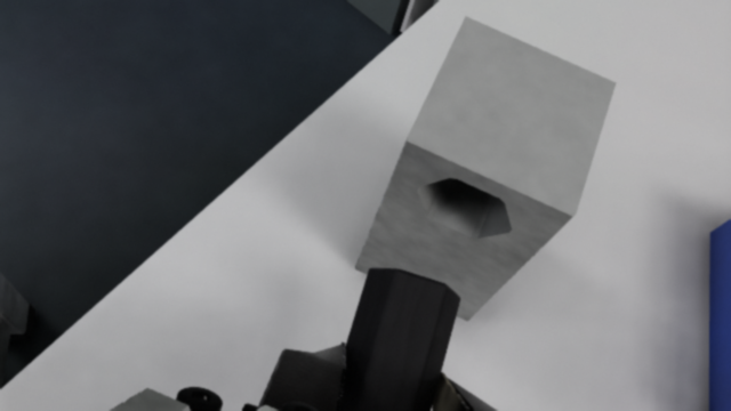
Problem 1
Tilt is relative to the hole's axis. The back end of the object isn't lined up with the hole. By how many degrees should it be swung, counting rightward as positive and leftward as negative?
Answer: -6.4°
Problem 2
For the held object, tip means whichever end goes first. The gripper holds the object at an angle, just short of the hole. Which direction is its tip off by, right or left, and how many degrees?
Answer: Left, 6.4 degrees
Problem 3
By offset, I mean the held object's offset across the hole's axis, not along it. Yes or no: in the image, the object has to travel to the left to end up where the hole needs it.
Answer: No
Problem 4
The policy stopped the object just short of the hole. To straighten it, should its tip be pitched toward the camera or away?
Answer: Its tip should be pitched away from the camera.
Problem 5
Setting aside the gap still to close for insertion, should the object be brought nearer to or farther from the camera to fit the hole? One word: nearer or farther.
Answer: nearer
